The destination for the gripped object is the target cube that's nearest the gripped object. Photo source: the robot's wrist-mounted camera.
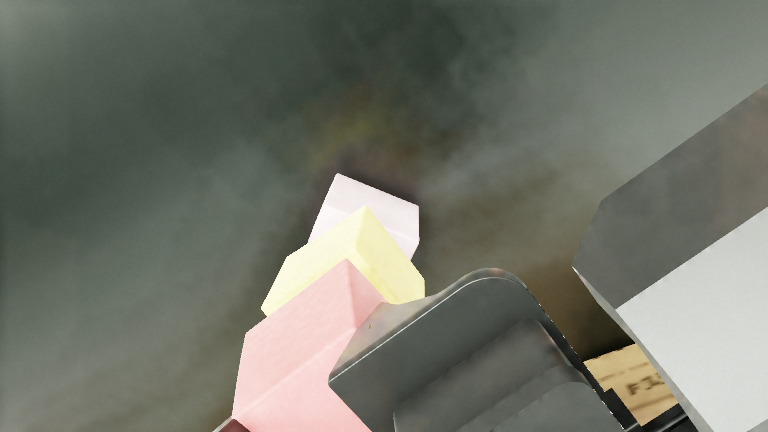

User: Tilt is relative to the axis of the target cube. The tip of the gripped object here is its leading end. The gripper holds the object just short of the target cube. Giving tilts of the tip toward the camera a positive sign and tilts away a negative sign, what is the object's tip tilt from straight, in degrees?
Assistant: -3°
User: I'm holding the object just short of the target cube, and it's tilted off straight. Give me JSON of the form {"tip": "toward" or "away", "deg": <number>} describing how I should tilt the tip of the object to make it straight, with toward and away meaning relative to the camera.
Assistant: {"tip": "toward", "deg": 3}
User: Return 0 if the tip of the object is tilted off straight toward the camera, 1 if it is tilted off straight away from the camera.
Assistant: 1
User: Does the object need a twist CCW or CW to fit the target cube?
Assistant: It needs a 2° twist CW.
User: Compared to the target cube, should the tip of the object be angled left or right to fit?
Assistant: Right.
